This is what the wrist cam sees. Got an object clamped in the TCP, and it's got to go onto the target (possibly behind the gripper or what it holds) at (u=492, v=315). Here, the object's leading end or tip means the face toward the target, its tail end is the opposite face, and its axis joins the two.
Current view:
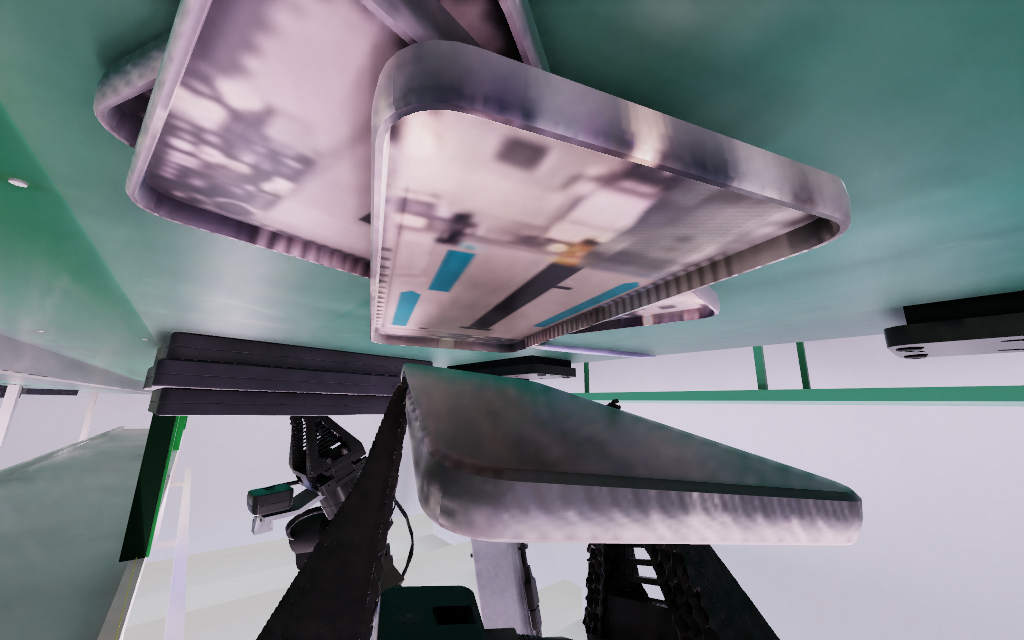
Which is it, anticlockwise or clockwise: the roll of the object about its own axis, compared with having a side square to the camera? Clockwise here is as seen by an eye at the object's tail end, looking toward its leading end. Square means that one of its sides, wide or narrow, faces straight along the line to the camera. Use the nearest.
clockwise
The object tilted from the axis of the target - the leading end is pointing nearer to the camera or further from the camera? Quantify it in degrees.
nearer, 8°
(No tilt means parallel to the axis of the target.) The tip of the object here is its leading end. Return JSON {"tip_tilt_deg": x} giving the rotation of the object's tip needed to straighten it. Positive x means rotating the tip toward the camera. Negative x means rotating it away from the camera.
{"tip_tilt_deg": -8}
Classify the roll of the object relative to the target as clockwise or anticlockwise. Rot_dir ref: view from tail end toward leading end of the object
anticlockwise
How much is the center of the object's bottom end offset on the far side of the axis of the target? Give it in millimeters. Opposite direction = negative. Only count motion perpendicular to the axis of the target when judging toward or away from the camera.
+14
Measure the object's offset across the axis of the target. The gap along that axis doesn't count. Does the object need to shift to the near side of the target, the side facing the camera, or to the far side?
near
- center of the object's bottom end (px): [518, 394]
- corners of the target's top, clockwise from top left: [367, 66], [884, 225], [512, 353], [369, 343]
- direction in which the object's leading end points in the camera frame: [0.16, -0.98, 0.09]
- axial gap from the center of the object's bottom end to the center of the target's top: 25 mm
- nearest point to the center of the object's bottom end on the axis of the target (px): [490, 392]
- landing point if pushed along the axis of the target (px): [519, 324]
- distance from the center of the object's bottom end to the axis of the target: 17 mm
